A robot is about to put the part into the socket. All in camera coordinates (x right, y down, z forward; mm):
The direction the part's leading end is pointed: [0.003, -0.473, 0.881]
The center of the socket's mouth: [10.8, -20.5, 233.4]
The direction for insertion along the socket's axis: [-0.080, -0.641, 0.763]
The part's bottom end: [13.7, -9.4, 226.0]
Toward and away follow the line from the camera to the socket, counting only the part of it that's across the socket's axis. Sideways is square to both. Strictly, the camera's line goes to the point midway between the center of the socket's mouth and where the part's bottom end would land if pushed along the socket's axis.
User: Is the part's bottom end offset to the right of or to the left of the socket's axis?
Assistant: right
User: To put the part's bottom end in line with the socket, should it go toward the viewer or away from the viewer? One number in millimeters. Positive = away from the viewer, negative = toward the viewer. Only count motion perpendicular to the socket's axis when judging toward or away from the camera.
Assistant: -4
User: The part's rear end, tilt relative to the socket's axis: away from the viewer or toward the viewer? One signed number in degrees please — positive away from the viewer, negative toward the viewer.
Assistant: -12
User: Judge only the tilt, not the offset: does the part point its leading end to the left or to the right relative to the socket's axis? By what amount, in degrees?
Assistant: 2° right
